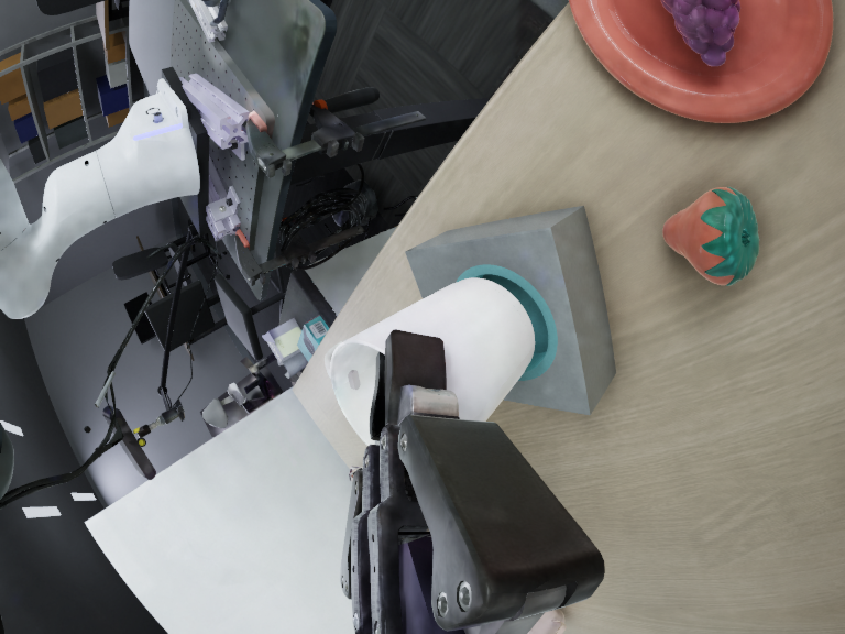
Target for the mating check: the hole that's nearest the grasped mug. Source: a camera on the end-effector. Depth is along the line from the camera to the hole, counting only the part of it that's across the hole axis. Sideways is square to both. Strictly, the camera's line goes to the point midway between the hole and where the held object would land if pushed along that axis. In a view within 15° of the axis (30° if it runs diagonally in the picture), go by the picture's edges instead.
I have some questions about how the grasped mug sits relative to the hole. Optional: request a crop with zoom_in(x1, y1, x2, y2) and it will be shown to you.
zoom_in(360, 170, 610, 420)
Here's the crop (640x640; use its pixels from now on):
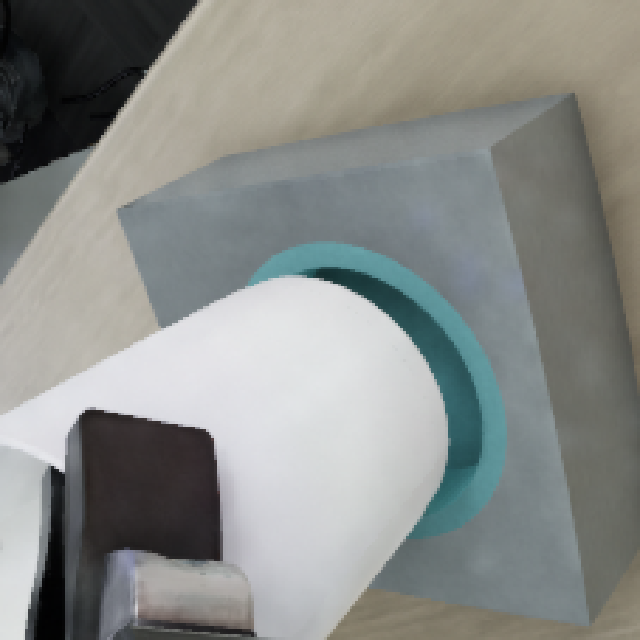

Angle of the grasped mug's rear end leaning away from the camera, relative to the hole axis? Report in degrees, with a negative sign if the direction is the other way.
-5.0

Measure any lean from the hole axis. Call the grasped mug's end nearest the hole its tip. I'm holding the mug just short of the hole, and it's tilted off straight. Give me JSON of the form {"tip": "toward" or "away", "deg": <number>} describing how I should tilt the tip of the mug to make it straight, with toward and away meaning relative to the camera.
{"tip": "toward", "deg": 5.0}

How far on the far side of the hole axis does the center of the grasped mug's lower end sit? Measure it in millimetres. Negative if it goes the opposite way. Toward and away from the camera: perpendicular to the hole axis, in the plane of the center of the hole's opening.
-8.0

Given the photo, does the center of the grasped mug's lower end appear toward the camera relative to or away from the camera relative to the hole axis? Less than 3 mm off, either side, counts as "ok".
Toward

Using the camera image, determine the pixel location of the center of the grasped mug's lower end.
(321, 410)

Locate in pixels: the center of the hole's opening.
(360, 399)

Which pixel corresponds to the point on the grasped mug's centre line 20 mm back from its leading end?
(272, 453)

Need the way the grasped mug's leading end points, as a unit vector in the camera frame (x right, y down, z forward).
[0.63, -0.43, 0.65]

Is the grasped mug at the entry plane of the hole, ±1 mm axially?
No

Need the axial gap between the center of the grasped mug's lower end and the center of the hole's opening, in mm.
19.0

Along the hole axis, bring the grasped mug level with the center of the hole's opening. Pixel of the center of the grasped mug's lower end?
(367, 372)
